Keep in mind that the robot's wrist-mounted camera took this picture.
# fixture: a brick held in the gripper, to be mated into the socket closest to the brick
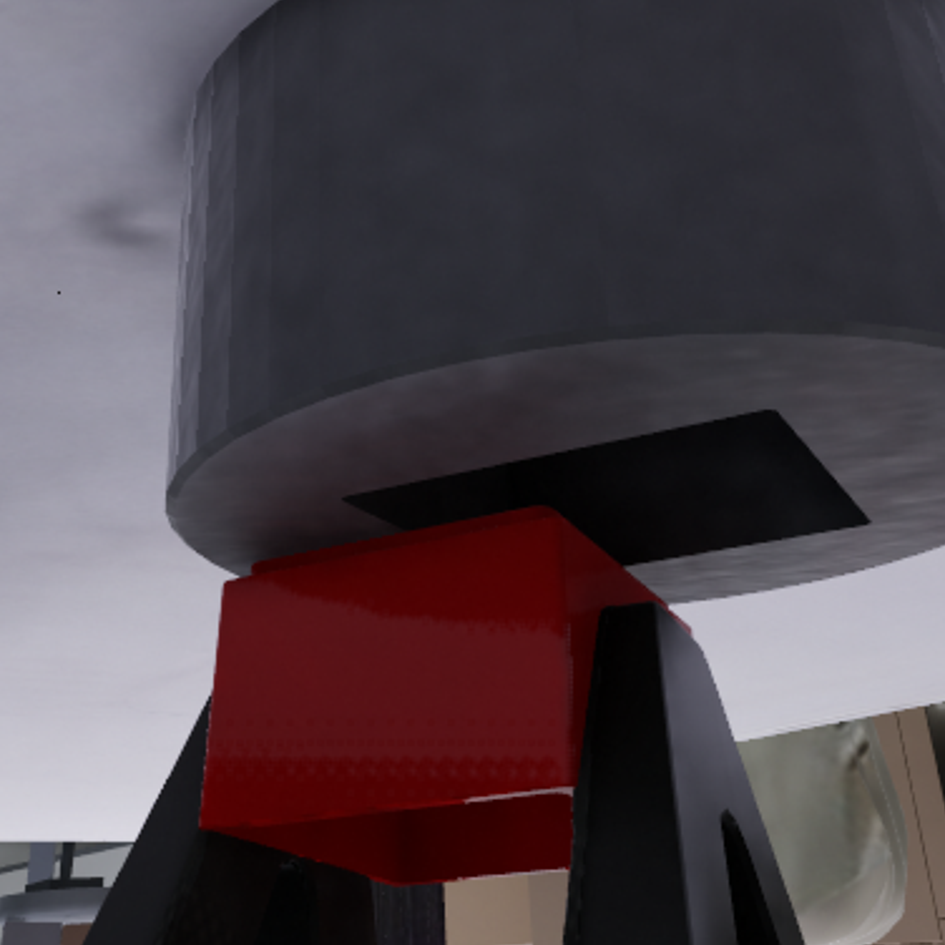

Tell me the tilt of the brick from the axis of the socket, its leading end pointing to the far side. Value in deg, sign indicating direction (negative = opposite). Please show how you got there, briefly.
If it were straight, the brick would be seen about 76° from end-on
It's seen about 71° from end-on
Its rear end leans 76 - 71 = 5° to the near side, so its leading end points to the far side
So: 5

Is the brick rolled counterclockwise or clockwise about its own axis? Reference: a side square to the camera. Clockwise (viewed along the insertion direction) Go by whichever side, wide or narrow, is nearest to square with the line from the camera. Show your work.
Across its leading end, its midline runs from (331, 607) to (615, 555)
Square to the camera, that would run from (308, 584) to (626, 581)
So it's rolled about 27° counterclockwise
So: counterclockwise

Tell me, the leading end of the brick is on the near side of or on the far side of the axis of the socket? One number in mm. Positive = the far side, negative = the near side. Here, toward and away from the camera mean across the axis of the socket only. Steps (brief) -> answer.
Leading end at (467, 582), socket at (623, 511)
Gap along the axis ≈ 1.8 mm
Pushed straight in, it lands at (466, 562)
Its miss has a component of 38.9 px to the far side
Scale that way ≈ 3.16 px/mm
Offset = 38.9 / 3.16 = 12.3 mm
So: 12.3

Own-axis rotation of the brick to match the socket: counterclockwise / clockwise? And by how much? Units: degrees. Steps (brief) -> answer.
Across its leading end, its midline runs from (331, 607) to (615, 555)
Matched to the socket, that would run from (330, 606) to (616, 556)
So it's rolled about 1° counterclockwise
So: clockwise, 1 deg

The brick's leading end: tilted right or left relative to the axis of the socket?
right

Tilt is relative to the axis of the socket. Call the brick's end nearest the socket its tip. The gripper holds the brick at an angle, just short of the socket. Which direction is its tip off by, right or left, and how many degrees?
Right, 2 degrees

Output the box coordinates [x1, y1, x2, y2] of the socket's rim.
[337, 407, 873, 585]

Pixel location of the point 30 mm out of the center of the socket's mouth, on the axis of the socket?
(671, 932)

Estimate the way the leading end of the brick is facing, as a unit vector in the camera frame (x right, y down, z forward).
[-0.01, -0.81, 0.58]

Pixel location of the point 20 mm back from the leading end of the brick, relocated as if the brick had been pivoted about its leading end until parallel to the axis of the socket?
(481, 831)
